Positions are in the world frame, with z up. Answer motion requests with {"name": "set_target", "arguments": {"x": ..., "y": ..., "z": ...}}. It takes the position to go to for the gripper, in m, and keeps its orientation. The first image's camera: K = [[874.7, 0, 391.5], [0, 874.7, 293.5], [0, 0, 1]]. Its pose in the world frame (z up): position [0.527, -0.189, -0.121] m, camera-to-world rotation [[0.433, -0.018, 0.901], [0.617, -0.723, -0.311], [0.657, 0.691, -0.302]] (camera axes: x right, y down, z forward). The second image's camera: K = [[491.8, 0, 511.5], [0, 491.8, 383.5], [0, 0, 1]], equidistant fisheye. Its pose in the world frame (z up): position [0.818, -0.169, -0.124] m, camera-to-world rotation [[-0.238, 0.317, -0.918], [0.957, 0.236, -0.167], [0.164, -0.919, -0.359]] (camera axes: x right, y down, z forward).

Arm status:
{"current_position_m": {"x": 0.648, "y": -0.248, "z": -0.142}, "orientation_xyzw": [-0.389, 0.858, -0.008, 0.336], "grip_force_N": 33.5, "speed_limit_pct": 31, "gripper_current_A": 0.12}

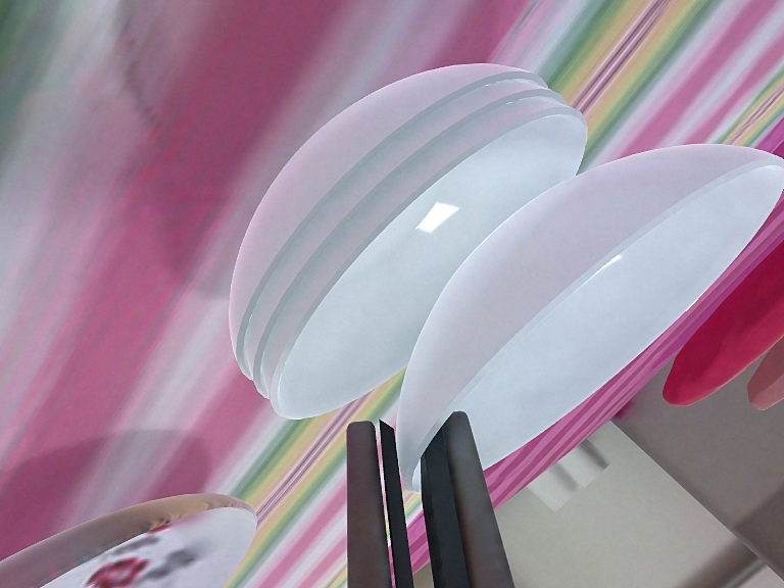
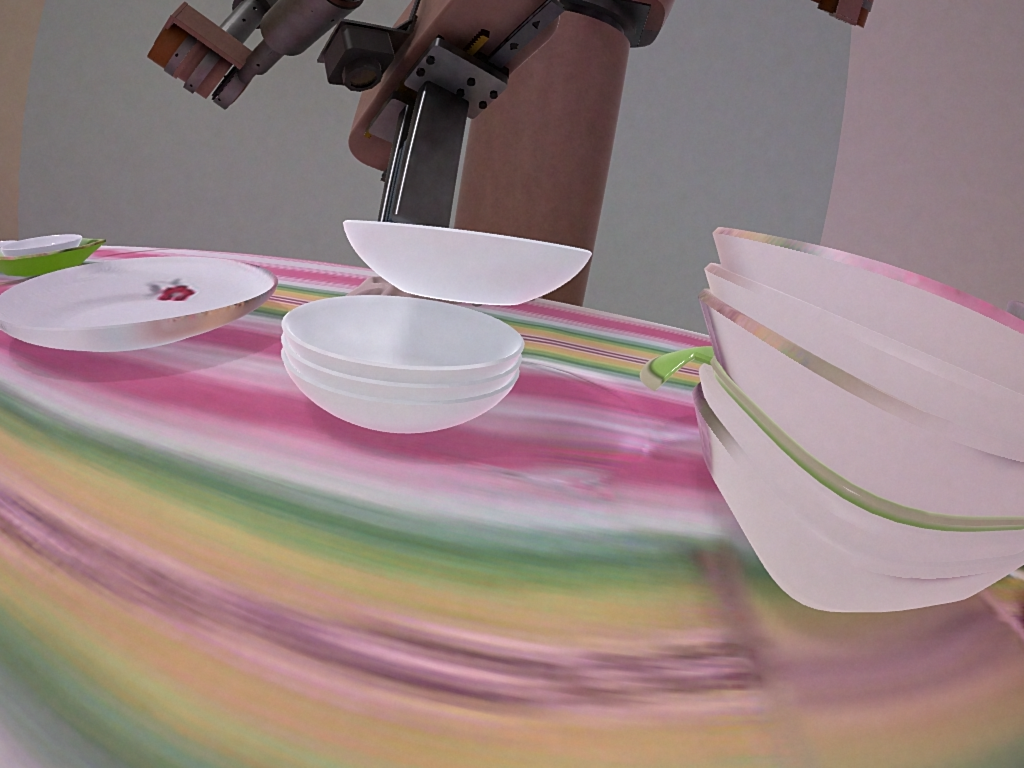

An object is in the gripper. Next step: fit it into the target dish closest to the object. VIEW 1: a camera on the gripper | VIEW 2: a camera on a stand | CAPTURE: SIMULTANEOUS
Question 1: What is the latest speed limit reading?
31%

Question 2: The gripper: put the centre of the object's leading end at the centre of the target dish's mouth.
{"name": "set_target", "arguments": {"x": 0.656, "y": -0.263, "z": -0.154}}
